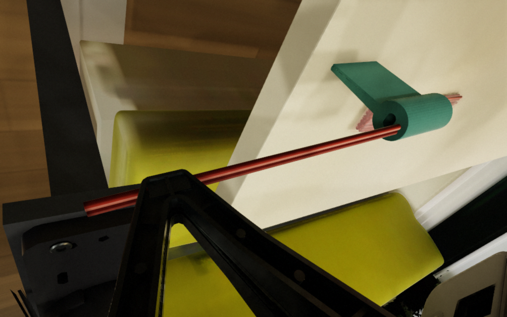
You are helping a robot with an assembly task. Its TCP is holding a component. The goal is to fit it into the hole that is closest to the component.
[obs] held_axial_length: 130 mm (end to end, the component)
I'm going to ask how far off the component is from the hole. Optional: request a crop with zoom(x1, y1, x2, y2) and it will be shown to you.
zoom(330, 80, 430, 180)
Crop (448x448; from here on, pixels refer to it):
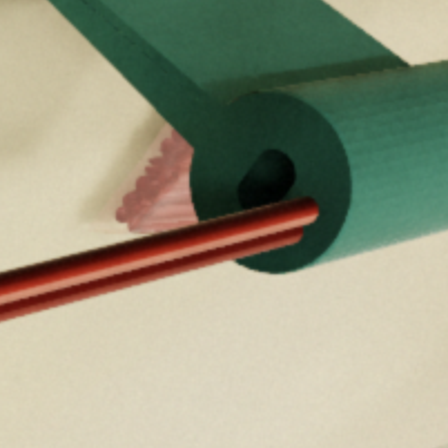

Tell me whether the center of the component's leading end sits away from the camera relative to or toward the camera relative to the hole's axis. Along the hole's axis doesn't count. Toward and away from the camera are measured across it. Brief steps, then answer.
Leading end at [298, 220], hole at [265, 183]
Gap along the axis ≈ 1.8 mm
Pushed straight in, it lands at [309, 217]
Its miss has a component of 35.2 px toward the camera
Scale that way ≈ 8.51 px/mm
Offset = 35.2 / 8.51 = 4.1 mm
Answer: toward

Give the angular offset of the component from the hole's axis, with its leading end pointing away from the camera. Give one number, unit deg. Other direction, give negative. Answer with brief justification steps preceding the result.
Leading end at [298, 220]
30 mm back along its center line: [82, 275]
If it were straight, that would be at [95, 269]
The difference has a component of 14.5 px away from the camera
At about 8.12 px/mm, that's 14.5 / 8.12 = 1.8 mm
Its tail end leans asin(1.8 / 30) = 3° that way, so its leading end points toward the camera
Answer: -3
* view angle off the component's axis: 39 degrees
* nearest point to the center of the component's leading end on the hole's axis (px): [255, 186]
